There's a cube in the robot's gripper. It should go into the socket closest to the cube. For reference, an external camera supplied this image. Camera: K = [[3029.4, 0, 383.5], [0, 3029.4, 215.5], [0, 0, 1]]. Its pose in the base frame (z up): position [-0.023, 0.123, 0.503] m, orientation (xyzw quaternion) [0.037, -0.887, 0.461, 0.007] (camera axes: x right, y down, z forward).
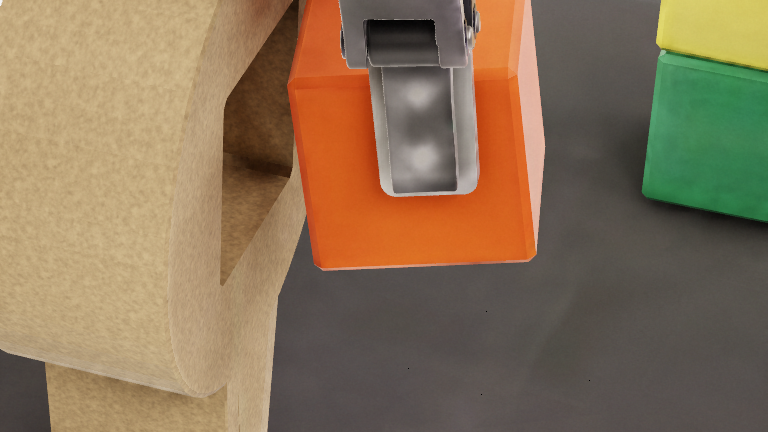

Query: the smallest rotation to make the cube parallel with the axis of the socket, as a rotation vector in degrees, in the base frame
[-2, -9, -13]
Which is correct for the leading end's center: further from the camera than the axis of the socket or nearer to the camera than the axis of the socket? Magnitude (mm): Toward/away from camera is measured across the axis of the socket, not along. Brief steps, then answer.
Leading end at [312, 122], socket at [259, 140]
Gap along the axis ≈ 12.2 mm
Pushed straight in, it lands at [261, 111]
Its miss has a component of 4.6 px nearer to the camera
Scale that way ≈ 1.17 px/mm
Offset = 4.6 / 1.17 = 3.9 mm
=> Nearer, 3.9 mm
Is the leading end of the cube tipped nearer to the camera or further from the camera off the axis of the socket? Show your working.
If it were straight, the cube would be seen about 76° from end-on
It's seen about 81° from end-on
Its tail end leans 81 - 76 = 5° further from the camera, so its leading end points nearer to the camera
=> Nearer
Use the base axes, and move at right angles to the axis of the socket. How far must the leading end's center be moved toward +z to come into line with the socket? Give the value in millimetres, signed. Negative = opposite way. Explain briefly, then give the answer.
Move toward the bottom of the picture ≈ 6.4 mm, along [0.14, 0.56, -0.82]
Move further from the camera ≈ 3.9 mm, along [-0.20, -0.79, -0.57]
z: 6.4 × -0.82 + 3.9 × -0.57 = -7.5 mm
=> -7.5
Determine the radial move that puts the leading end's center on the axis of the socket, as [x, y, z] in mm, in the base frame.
[0.1, 0.4, -7.5]
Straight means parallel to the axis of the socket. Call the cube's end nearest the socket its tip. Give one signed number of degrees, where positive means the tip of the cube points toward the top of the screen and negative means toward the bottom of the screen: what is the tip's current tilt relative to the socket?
-15
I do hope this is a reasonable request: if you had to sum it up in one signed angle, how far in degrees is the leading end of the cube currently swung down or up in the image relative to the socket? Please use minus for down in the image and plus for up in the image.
-15°
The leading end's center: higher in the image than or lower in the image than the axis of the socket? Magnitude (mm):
Higher, 6.4 mm
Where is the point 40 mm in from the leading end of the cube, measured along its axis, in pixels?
[488, 113]
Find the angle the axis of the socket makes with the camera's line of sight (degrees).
75 degrees
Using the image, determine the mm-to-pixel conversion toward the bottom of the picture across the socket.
4.4
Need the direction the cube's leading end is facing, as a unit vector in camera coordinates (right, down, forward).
[-0.99, 0.05, 0.13]
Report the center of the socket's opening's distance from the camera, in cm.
69.0 cm
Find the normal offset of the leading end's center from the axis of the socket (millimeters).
7.5 mm
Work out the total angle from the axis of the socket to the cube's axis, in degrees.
16 degrees
